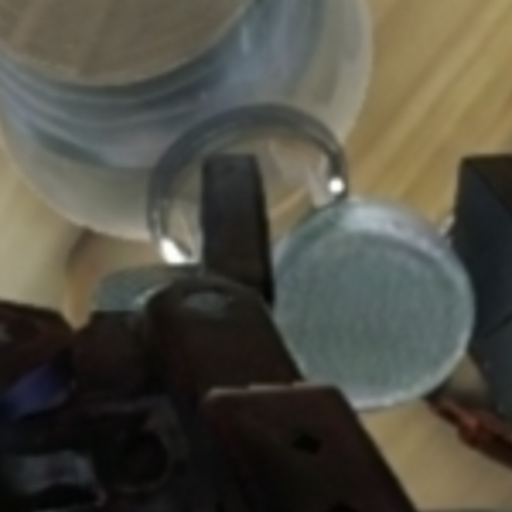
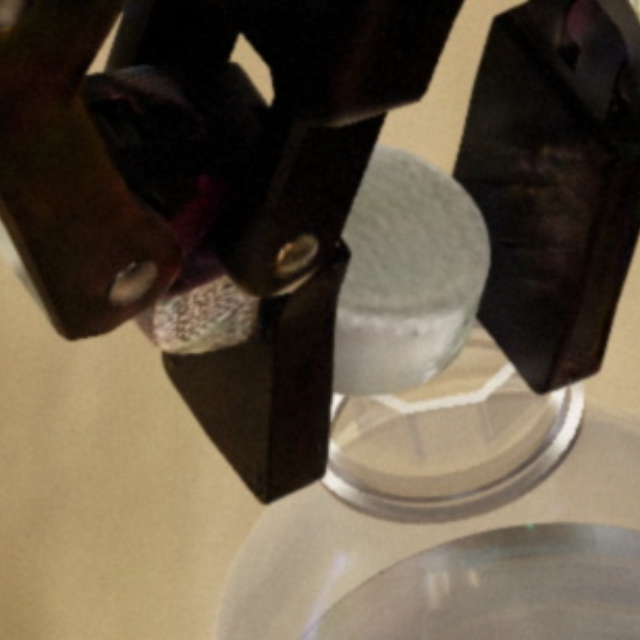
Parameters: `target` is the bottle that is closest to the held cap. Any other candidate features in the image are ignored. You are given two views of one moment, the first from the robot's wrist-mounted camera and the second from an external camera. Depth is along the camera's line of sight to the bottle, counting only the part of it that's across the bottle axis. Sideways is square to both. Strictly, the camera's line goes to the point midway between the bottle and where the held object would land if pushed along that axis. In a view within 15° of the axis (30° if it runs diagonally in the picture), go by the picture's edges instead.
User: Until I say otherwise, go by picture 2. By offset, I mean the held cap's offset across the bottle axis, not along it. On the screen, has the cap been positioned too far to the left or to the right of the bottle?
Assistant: It has been positioned too far to the left.
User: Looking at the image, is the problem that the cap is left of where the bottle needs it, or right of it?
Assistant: It's left of it.
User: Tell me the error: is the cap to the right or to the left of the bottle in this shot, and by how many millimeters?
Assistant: To the left, 8 millimeters
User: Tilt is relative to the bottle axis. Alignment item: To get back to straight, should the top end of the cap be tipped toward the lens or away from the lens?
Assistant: The top end should be tipped 9.4° away from the lens.
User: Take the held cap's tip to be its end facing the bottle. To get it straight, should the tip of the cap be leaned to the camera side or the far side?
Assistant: Lean it 9.4° to the camera side.
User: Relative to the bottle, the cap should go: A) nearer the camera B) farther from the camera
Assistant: B
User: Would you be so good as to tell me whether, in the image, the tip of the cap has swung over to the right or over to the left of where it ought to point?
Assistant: It has swung 15.5° over to the left.
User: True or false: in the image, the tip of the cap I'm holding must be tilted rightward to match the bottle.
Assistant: True
